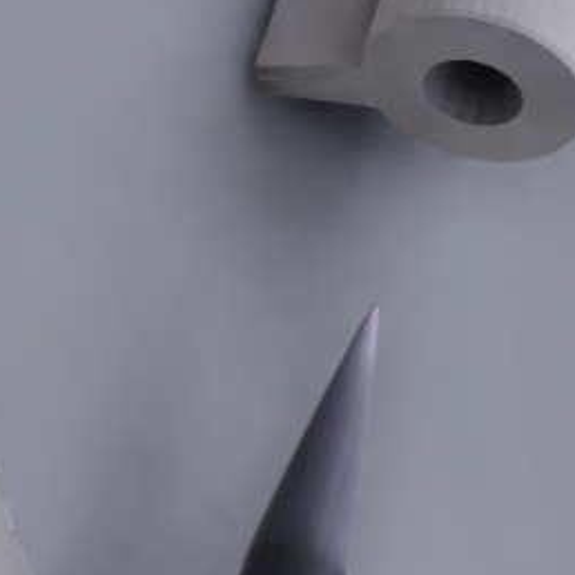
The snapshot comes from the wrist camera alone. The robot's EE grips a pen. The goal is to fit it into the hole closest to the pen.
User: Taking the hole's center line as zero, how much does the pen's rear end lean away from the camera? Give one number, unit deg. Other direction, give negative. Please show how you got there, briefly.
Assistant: If it were straight, the pen would be seen about 63° from end-on
It's seen about 63° from end-on
Its rear end leans 63 - 63 = 0°
Final answer: 0
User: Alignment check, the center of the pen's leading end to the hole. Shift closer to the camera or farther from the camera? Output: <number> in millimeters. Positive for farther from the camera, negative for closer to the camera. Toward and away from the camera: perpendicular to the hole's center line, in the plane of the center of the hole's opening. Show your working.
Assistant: Leading end at (374, 307), hole at (472, 93)
Gap along the axis ≈ 25.0 mm
Pushed straight in, it lands at (442, 81)
Its miss has a component of 3.0 px closer to the camera
Scale that way ≈ 6.3 px/mm
Offset = 3.0 / 6.3 = 0.5 mm
Final answer: 0.5
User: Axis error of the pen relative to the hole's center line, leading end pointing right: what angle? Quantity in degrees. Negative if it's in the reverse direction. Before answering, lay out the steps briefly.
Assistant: Leading end at (374, 307)
20 mm back along its center line: (314, 507)
If it were straight, that would be at (314, 507)
The difference has a component of 0.2 px left
At about 11.59 px/mm, that's 0.2 / 11.59 = 0.0 mm
Its rear end leans asin(0.0 / 20) = 0° that way
Final answer: 0
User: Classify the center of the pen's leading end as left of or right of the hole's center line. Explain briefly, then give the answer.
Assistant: Leading end at (374, 307), hole at (472, 93)
Gap along the axis ≈ 25.0 mm
Pushed straight in, it lands at (442, 81)
Its miss has a component of 32.2 px left
Scale that way ≈ 10.45 px/mm
Offset = 32.2 / 10.45 = 3.1 mm
Final answer: Left
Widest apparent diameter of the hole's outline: 103 px
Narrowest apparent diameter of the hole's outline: 62 px
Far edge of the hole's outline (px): (463, 122)
